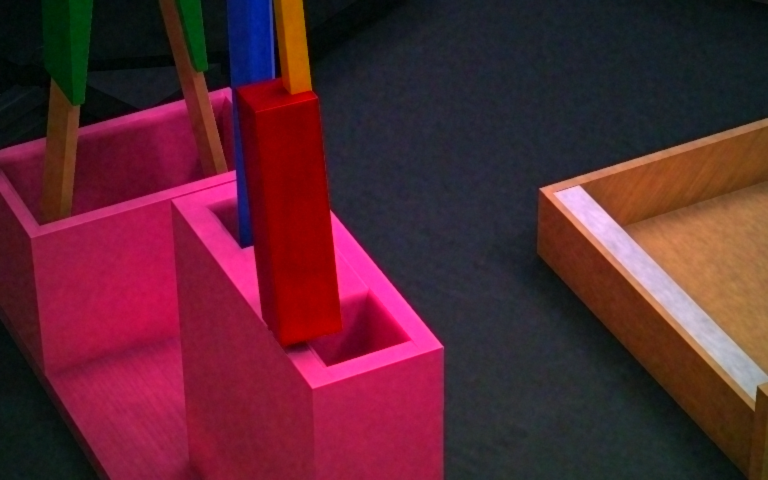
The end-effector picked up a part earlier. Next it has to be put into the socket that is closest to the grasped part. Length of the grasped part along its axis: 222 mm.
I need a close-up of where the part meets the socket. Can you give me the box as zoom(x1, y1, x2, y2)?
zoom(140, 90, 530, 480)
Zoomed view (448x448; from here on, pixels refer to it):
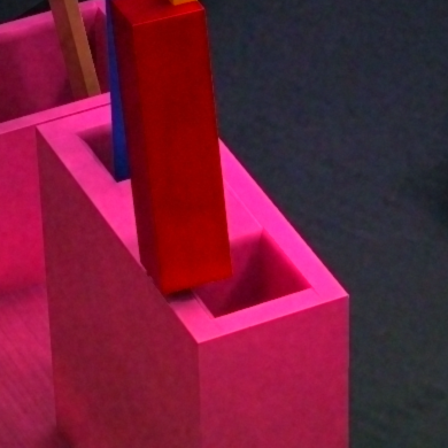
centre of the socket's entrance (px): [237, 272]
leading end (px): [186, 270]
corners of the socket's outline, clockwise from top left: [166, 257], [262, 228], [309, 286], [211, 317]
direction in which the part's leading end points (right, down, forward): [0.08, 0.88, 0.47]
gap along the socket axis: 3.1 mm
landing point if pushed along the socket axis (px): [186, 281]
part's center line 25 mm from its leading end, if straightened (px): [182, 171]

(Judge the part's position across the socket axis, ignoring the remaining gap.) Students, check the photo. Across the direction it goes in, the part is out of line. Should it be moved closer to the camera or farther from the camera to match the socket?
Farther

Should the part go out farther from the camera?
Yes

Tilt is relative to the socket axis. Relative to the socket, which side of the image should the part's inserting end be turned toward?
Left

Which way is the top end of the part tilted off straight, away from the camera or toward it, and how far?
Away from the camera, 9 degrees

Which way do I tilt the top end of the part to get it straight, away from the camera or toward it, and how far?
Toward the camera, 9 degrees

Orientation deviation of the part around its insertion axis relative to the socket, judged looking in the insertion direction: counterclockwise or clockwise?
clockwise

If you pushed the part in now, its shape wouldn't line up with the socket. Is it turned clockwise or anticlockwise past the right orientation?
It's turned clockwise past it.
